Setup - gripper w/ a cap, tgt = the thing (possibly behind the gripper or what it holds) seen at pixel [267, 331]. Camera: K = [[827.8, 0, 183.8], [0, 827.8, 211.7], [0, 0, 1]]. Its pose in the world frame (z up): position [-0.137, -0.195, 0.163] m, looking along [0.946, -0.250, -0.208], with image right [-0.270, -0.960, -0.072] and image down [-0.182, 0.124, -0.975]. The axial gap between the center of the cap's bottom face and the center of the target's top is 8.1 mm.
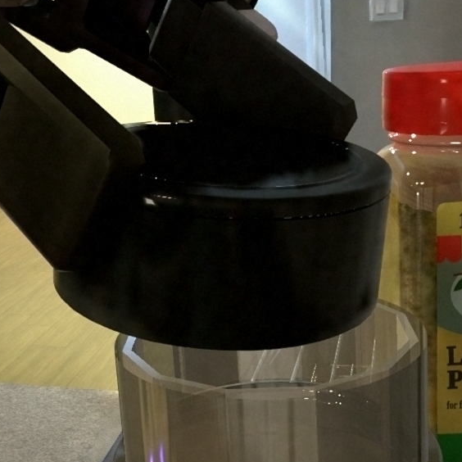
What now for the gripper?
Tilt the cap's top 7° to the left and 5° away from the viewer, pivoting on its leading end. Shift the cap 8.3 mm to the right and 5.1 mm toward the viewer. Then push it straight on.
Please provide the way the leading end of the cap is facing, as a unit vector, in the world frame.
[0.12, 0.09, -0.99]
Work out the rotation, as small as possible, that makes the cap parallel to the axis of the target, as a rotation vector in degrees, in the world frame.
[-5, 7, 0]
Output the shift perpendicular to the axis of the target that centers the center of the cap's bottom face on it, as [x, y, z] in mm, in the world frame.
[-7.4, -6.2, 0.0]
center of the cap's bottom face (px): (214, 278)
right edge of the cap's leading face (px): (375, 288)
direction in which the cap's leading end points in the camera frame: [-0.05, 0.95, 0.30]
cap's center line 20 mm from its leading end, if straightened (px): (207, 162)
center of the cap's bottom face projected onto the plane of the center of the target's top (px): (217, 324)
